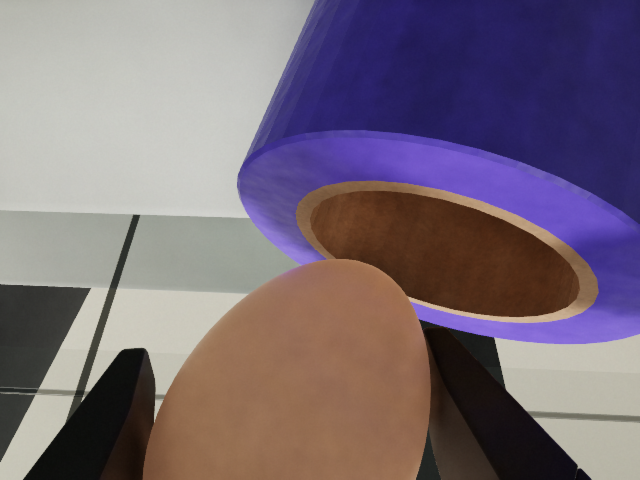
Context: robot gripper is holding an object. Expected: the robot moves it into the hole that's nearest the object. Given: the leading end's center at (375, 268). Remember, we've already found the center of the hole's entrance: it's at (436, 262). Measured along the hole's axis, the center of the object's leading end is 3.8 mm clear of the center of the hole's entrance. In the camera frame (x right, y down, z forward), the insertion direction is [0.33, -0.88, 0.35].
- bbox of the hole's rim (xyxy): [310, 190, 578, 316]
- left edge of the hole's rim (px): (309, 222)
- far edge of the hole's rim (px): (419, 300)
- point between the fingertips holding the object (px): (279, 357)
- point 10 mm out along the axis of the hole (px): (420, 315)
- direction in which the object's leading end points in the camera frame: [0.46, -0.87, 0.17]
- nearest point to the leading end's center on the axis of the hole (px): (430, 281)
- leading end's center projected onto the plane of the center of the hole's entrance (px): (381, 249)
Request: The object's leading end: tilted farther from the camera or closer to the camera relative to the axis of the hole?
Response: closer
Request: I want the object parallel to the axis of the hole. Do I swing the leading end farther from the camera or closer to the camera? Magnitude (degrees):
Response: 9.0° farther
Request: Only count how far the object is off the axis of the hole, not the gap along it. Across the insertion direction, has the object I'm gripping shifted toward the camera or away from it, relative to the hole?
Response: It has shifted away from the camera.
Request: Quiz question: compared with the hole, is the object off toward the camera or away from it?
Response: Away from it
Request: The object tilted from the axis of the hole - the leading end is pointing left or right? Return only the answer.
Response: right
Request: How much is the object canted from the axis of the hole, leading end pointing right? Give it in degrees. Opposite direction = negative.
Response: +8.9
